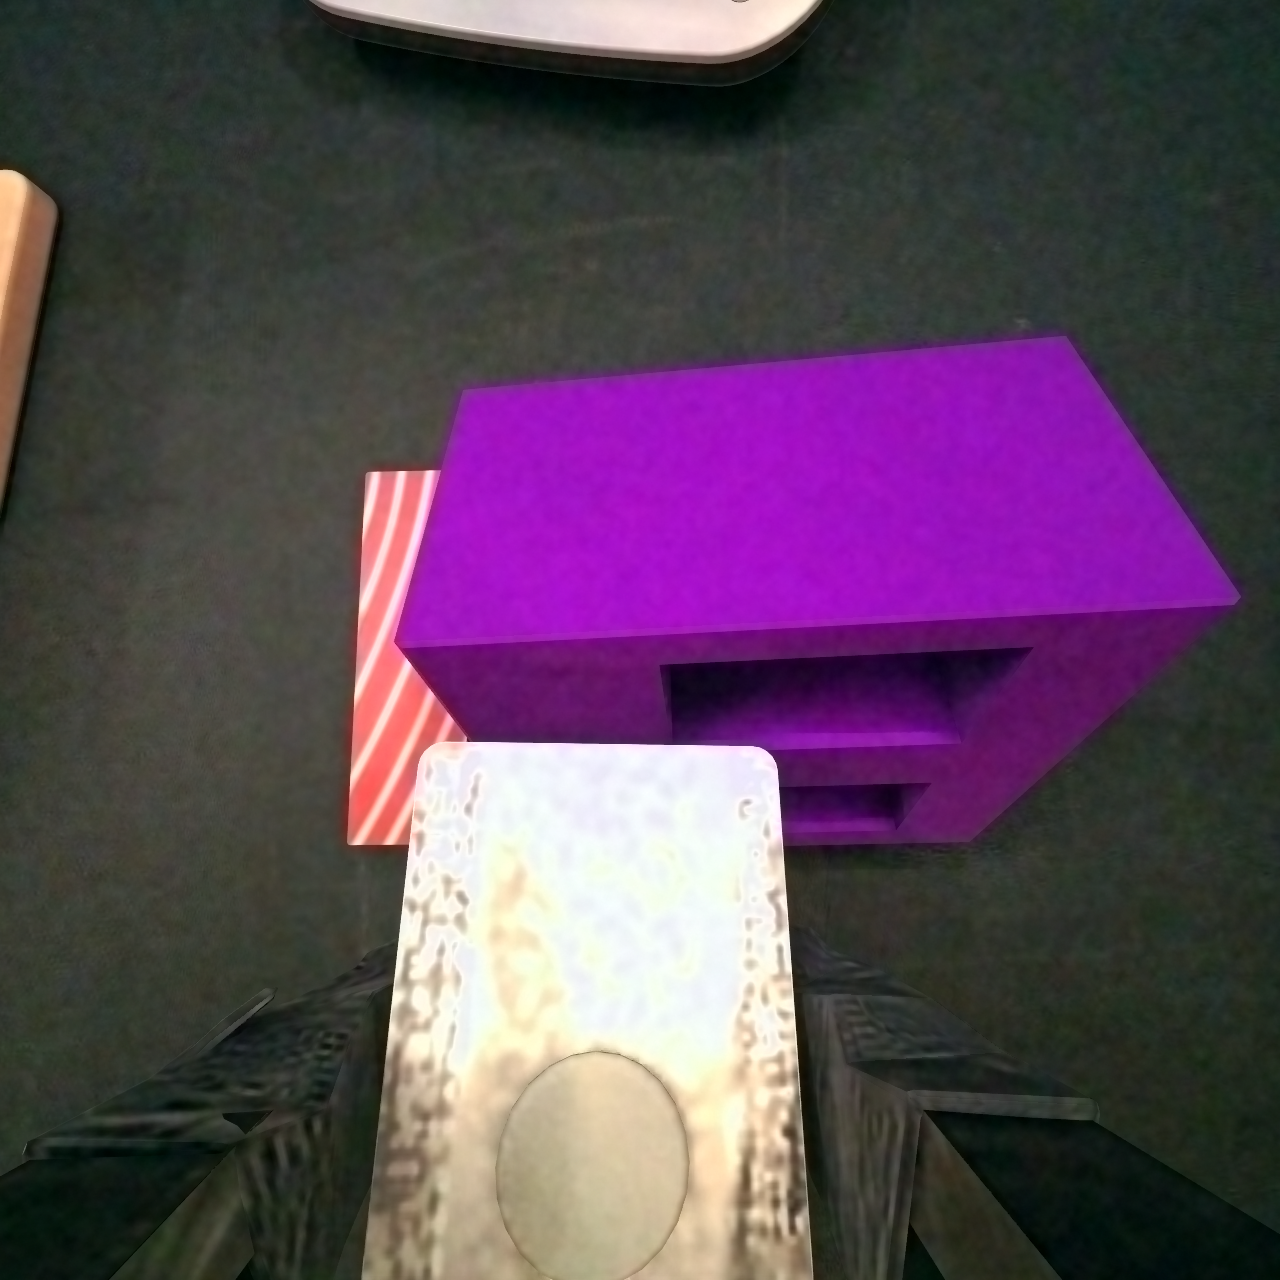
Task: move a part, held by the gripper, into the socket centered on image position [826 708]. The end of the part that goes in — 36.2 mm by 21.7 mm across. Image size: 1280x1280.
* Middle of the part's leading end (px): (601, 759)
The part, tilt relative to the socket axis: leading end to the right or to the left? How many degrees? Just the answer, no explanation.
2 degrees right
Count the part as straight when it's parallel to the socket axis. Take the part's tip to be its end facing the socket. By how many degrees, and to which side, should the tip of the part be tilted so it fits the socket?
2° to the left
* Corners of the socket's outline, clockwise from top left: (659, 664), (1034, 646), (961, 743), (672, 753)
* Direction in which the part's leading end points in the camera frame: [0.01, -0.95, 0.33]
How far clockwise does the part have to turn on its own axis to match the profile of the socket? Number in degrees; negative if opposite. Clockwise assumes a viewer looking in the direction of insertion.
-10
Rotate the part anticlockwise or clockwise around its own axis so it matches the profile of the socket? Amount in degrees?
10 degrees anticlockwise
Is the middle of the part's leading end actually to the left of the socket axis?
Yes
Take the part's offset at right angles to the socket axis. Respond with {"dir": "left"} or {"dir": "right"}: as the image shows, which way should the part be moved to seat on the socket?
{"dir": "right"}
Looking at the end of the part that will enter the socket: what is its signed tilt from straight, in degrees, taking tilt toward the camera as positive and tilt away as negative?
15°
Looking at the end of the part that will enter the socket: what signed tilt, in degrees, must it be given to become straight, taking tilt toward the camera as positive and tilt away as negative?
-15°
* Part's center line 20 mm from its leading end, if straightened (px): (592, 945)
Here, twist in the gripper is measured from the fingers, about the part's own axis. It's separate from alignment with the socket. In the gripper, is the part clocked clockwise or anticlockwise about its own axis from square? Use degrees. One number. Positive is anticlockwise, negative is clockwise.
-1
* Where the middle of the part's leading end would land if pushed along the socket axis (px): (602, 725)
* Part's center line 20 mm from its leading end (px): (596, 946)
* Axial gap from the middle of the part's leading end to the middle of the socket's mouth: 4.4 mm
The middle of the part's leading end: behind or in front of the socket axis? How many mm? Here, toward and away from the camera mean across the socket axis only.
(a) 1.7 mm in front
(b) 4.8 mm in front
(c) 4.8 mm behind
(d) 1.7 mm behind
d
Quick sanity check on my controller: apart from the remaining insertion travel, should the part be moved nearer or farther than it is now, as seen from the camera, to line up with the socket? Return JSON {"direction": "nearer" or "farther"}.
{"direction": "nearer"}
